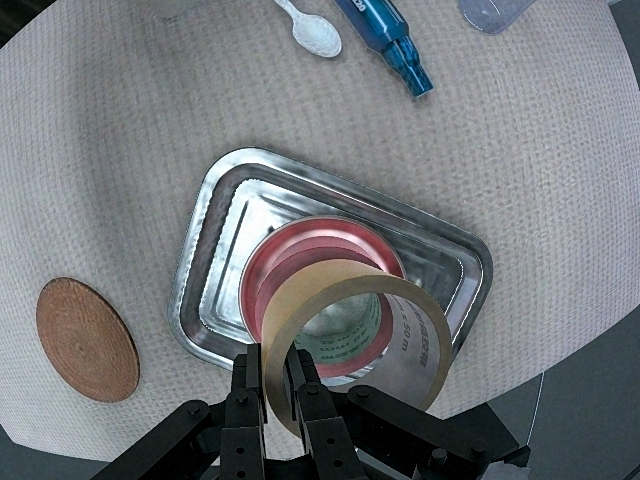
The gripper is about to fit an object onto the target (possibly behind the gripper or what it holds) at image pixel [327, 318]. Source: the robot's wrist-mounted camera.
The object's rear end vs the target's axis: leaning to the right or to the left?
Right
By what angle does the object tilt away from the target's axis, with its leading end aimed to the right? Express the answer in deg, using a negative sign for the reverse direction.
-10
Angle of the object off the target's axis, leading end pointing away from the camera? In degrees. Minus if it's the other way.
+4
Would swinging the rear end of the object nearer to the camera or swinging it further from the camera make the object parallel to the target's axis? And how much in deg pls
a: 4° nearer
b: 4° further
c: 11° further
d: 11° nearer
b
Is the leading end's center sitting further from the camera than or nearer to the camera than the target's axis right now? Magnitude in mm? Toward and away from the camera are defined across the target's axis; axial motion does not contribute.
1.0 mm nearer
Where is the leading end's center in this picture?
(336, 332)
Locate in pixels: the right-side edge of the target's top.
(398, 305)
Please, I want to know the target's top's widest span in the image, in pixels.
144
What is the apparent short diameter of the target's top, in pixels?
131
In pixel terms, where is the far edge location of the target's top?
(337, 377)
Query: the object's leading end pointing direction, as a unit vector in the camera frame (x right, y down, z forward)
[-0.19, -0.06, 0.98]
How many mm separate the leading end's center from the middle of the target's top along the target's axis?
25.7 mm
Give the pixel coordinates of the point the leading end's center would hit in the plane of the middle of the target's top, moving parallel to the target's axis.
(333, 316)
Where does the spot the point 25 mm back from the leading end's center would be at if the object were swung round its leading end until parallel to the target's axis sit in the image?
(340, 352)
